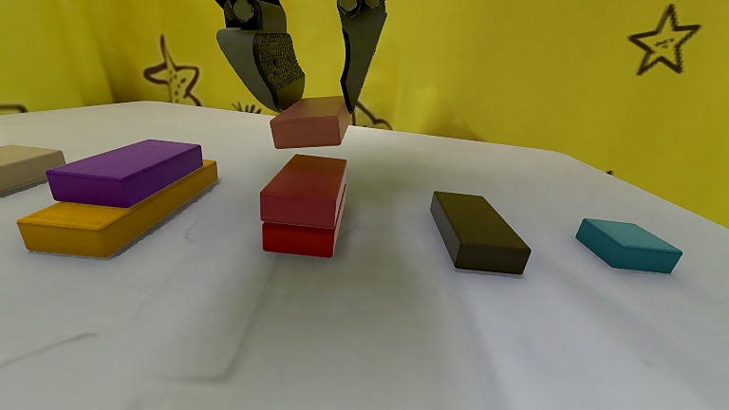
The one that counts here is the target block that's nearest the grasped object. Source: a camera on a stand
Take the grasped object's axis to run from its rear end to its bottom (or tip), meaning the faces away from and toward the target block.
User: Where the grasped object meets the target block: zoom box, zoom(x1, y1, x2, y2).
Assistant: zoom(220, 30, 390, 200)
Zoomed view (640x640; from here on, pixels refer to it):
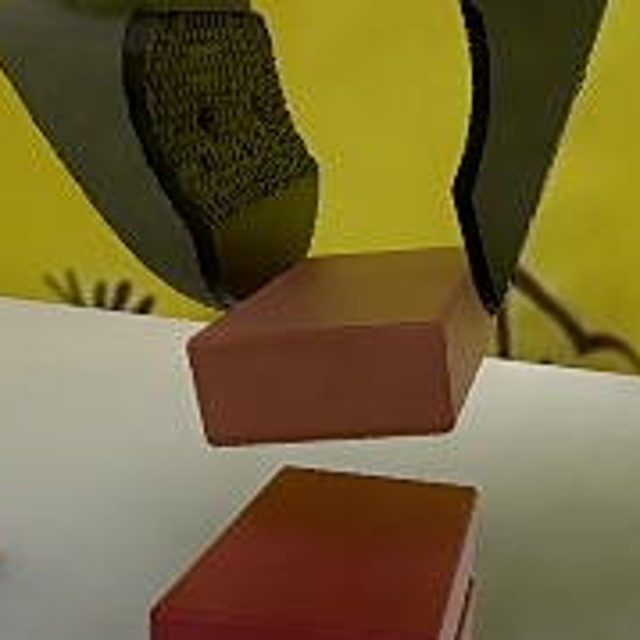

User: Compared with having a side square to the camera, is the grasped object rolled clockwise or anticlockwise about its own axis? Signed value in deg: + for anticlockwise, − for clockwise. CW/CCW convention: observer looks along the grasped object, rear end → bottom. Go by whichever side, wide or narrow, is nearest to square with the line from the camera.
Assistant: -12

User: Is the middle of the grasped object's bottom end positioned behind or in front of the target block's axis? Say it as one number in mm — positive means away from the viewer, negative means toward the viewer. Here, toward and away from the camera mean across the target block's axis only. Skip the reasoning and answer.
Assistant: +24.1

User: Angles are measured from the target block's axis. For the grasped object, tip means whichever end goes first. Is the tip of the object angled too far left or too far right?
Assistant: Too far right

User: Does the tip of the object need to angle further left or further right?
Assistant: Further left

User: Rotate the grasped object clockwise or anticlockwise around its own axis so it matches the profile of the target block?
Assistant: Anticlockwise

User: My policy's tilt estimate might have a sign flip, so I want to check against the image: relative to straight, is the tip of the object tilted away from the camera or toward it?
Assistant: The tip is tilted away from the camera.
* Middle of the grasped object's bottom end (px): (374, 379)
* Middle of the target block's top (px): (344, 534)
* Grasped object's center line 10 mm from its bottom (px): (364, 304)
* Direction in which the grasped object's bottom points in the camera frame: [0.07, 0.88, 0.46]
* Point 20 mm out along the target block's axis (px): (351, 371)

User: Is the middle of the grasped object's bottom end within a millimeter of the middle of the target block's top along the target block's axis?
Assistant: No
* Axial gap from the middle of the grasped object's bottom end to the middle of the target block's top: 14.7 mm
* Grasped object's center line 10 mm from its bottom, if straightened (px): (378, 303)
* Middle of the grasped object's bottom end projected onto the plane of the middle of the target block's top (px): (369, 483)
